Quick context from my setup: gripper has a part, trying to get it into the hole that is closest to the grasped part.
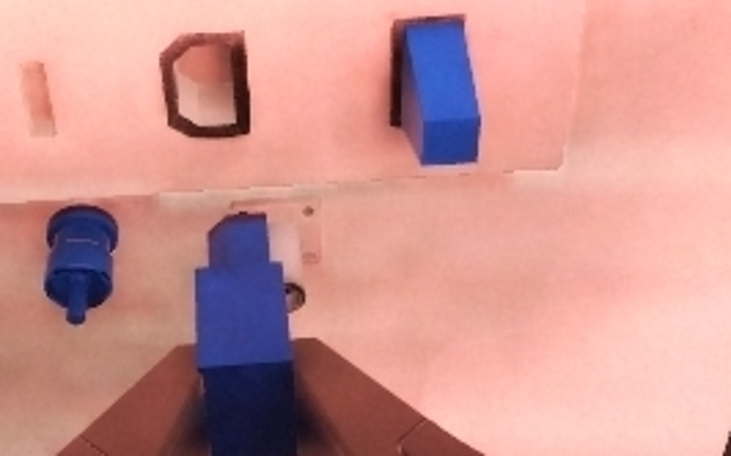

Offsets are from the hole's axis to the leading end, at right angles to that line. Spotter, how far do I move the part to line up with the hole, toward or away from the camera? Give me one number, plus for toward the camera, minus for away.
+6.2 mm

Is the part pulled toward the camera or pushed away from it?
pushed

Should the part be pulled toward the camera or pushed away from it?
pulled

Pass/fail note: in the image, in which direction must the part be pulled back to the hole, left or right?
Left

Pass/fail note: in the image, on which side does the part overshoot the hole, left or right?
Right

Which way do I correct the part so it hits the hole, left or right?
left
